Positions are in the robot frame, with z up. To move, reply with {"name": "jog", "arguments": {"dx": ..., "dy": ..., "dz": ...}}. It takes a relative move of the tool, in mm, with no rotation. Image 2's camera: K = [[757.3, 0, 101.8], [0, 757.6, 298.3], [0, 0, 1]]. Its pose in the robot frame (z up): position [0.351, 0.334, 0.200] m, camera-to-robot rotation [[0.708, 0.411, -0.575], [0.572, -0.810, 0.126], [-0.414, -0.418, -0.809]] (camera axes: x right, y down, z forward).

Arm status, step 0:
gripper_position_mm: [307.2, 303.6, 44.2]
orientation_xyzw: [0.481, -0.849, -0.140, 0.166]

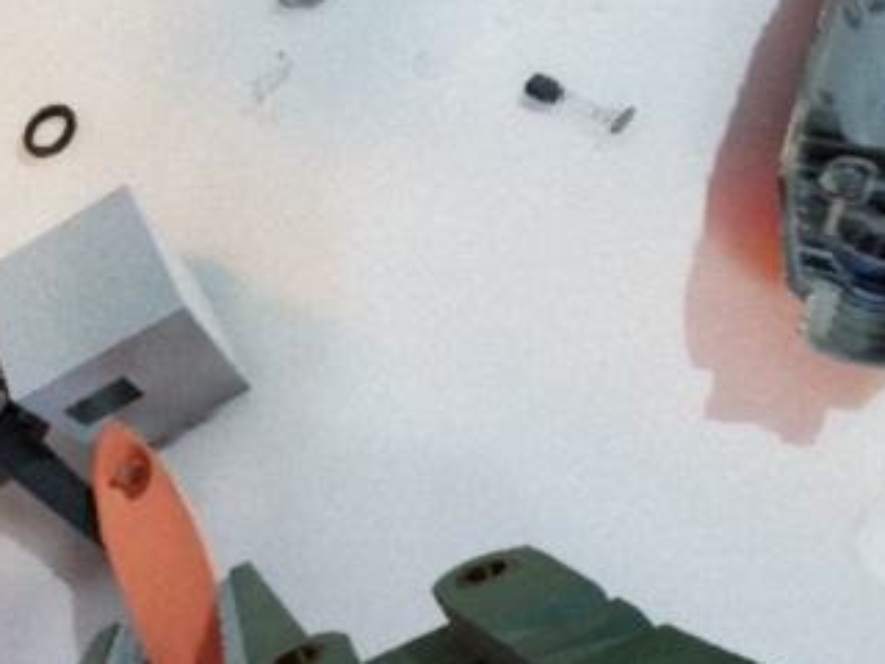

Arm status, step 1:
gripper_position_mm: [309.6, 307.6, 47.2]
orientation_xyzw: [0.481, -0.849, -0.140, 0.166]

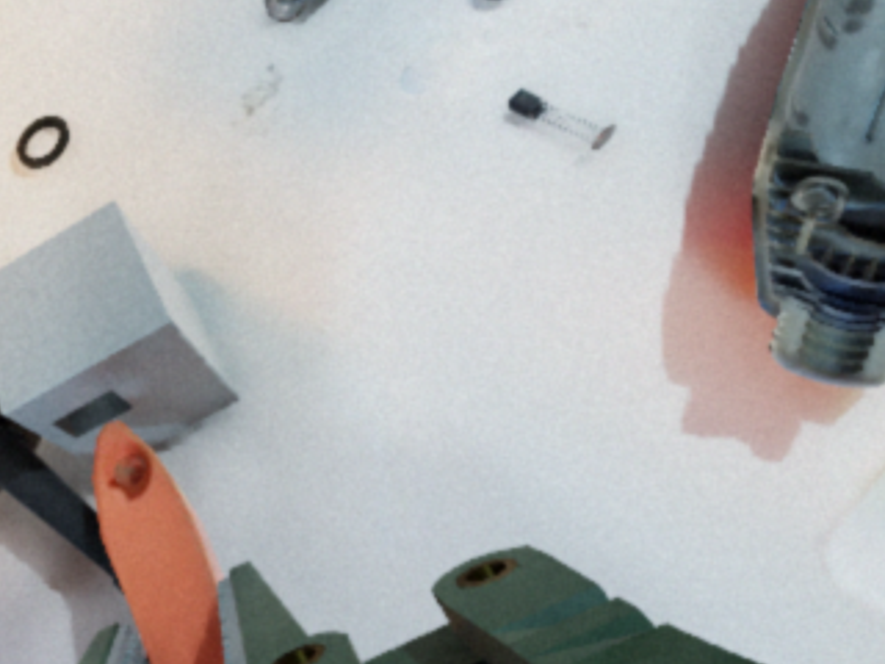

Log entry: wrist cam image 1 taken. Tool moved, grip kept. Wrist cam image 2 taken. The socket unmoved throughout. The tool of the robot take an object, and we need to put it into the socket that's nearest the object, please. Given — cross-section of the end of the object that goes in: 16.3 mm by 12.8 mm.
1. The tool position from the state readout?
[309.6, 307.6, 47.2]

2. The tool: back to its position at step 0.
{"name": "jog", "arguments": {"dx": -2.4, "dy": -4.0, "dz": -3.0}}

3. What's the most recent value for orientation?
[0.481, -0.849, -0.140, 0.166]
